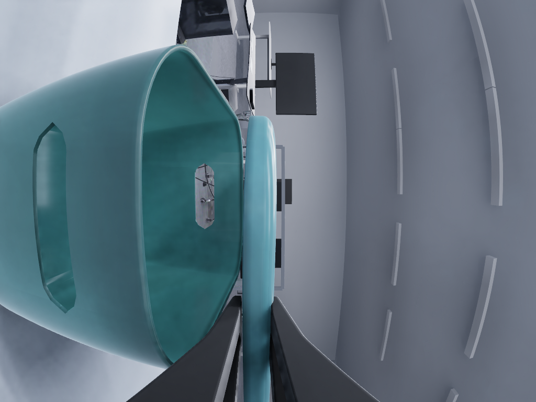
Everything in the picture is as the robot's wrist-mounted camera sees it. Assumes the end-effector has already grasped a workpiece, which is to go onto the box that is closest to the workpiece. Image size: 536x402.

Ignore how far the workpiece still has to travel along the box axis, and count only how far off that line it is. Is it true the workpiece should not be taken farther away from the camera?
Yes
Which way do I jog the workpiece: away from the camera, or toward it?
toward
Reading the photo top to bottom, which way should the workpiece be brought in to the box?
Toward the top
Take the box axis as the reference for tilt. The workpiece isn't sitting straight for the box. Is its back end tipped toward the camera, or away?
Away
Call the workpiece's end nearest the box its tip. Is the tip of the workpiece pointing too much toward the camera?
Yes
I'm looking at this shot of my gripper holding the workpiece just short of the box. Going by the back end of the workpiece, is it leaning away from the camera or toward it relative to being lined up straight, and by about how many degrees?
Away from the camera, 5°
